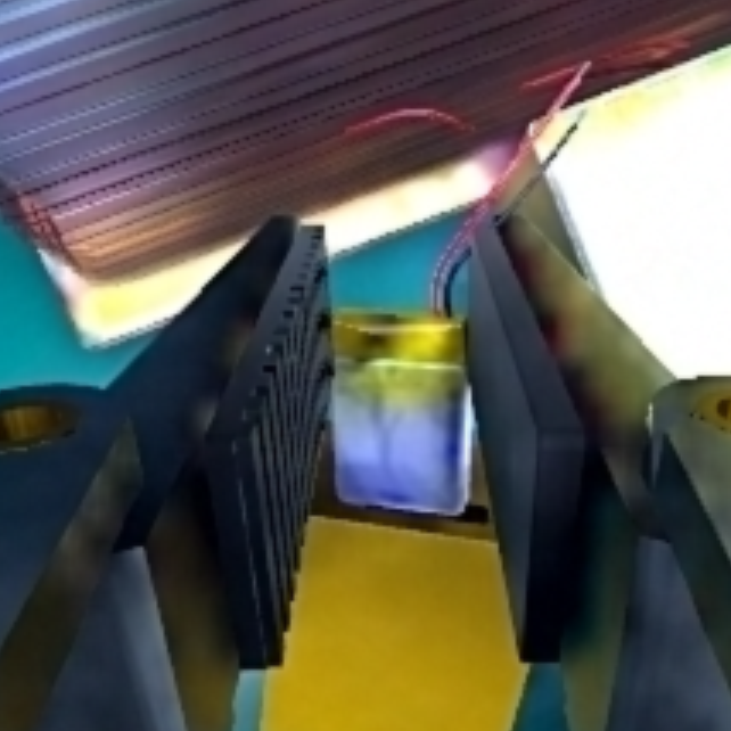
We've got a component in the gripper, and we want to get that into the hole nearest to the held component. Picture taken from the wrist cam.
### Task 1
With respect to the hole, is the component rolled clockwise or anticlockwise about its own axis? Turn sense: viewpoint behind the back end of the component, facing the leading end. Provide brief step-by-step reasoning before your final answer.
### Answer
Across its leading end, its midline runs from (341, 496) to (466, 510)
Matched to the hole, that would run from (338, 504) to (467, 502)
So it's rolled about 14° clockwise
=> clockwise
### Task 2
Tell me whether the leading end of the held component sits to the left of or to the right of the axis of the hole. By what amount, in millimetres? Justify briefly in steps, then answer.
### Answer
Leading end at (402, 503), hole at (423, 506)
Gap along the axis ≈ 1.7 mm
Pushed straight in, it lands at (401, 513)
Its miss has a component of 20.6 px to the left
Scale that way ≈ 6.36 px/mm
Offset = 20.6 / 6.36 = 3.2 mm
=> 3.2 mm left
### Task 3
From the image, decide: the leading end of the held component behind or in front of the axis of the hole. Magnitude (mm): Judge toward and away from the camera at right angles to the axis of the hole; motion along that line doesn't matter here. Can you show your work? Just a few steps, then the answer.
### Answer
Leading end at (402, 503), hole at (423, 506)
Gap along the axis ≈ 1.7 mm
Pushed straight in, it lands at (401, 513)
Its miss has a component of 10.8 px toward the viewer
Scale that way ≈ 2.75 px/mm
Offset = 10.8 / 2.75 = 3.9 mm
=> 3.9 mm in front
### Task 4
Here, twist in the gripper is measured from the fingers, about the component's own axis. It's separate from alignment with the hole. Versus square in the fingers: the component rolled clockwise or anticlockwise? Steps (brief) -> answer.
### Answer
Across its leading end, its midline runs from (341, 496) to (466, 510)
Square in the fingers, that would run from (338, 504) to (467, 502)
So it's rolled about 15° clockwise
=> clockwise
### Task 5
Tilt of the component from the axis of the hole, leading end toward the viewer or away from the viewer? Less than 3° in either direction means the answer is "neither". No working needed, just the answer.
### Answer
neither
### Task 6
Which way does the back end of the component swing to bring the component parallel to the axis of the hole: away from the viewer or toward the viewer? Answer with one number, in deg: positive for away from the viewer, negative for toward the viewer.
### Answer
2
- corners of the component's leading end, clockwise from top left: (346, 489), (469, 502), (462, 518), (335, 504)
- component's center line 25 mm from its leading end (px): (399, 343)
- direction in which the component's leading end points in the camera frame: [0.01, 0.88, 0.48]
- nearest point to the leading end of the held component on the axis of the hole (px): (425, 496)
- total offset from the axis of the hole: 5.1 mm
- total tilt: 10°
